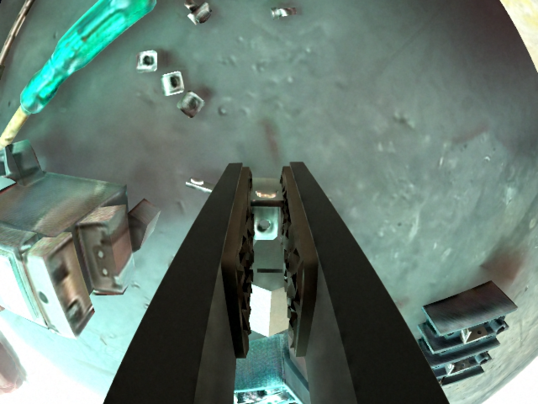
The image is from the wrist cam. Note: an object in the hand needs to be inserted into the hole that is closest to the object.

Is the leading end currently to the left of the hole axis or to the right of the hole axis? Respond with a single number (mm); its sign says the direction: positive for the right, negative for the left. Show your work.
Leading end at [264, 238], hole at [269, 270]
Gap along the axis ≈ 14.0 mm
Pushed straight in, it lands at [262, 271]
Its miss has a component of 7.2 px to the left
Scale that way ≈ 2.7 px/mm
Offset = 7.2 / 2.7 = 2.7 mm
Final answer: -2.7
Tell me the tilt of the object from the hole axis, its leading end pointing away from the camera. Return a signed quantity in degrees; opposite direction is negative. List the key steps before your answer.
If it were straight, the object would be seen about 62° from end-on
It's seen about 54° from end-on
Its back end leans 62 - 54 = 8° nearer to the camera, so its leading end points further from the camera
Final answer: 8
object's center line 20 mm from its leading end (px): [265, 185]
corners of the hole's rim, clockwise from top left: [257, 268], [282, 269], [283, 272], [256, 272]
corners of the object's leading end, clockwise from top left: [251, 236], [276, 236], [277, 239], [250, 239]
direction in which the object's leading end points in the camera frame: [-0.04, 0.88, 0.47]
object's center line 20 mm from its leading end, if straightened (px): [266, 182]
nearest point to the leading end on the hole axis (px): [271, 237]
